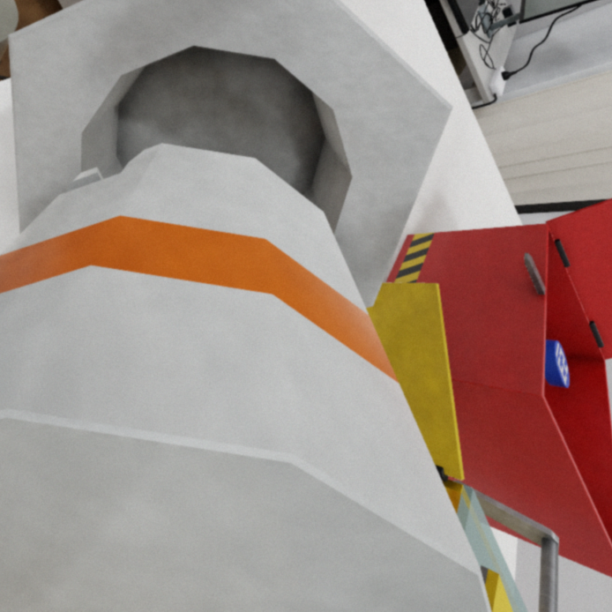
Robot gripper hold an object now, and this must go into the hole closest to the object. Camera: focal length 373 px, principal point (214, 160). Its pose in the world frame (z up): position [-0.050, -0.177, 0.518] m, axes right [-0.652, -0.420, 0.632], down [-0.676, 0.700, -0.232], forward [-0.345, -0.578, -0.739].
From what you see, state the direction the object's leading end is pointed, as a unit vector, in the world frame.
[-0.11, -0.82, -0.57]
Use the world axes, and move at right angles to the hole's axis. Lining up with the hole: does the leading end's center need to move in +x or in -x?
+x
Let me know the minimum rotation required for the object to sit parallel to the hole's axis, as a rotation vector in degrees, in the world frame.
[-1, 0, 0]
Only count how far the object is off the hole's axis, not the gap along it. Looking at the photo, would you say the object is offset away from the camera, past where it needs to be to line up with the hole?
Yes
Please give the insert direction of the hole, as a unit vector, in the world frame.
[-0.11, -0.82, -0.56]
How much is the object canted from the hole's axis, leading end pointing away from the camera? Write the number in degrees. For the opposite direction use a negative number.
1
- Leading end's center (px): (187, 288)
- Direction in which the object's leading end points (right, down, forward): [0.06, -0.36, 0.93]
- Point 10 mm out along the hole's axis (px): (208, 207)
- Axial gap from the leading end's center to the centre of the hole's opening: 19.1 mm
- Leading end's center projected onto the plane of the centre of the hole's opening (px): (196, 236)
